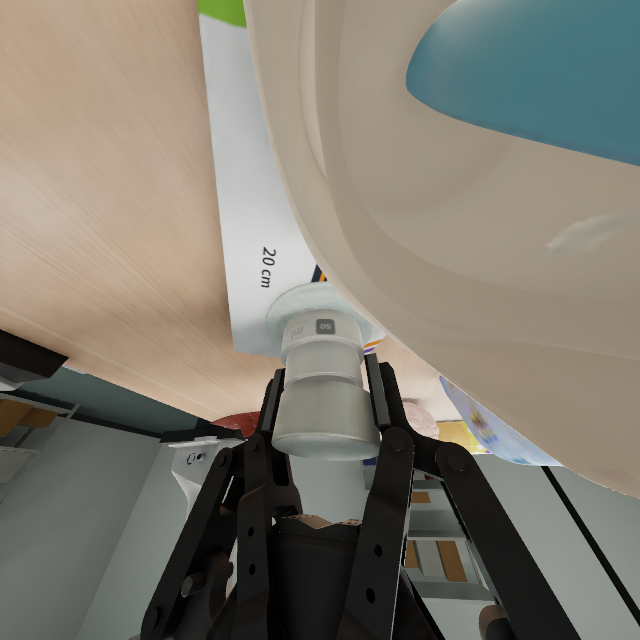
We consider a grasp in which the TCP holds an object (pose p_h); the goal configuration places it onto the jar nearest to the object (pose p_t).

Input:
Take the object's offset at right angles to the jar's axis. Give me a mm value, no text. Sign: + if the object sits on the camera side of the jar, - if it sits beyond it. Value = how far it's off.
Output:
-8.2
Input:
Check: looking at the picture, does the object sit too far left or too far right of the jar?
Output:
Too far right
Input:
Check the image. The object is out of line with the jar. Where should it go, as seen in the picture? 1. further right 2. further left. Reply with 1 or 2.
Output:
2
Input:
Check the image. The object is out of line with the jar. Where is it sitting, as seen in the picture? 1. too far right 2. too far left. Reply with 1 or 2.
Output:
1
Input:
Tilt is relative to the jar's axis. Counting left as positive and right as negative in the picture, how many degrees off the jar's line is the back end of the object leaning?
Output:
5°
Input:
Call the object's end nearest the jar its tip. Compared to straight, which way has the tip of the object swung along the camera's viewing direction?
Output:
Away from the camera
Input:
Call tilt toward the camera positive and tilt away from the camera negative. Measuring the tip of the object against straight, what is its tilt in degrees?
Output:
-4°
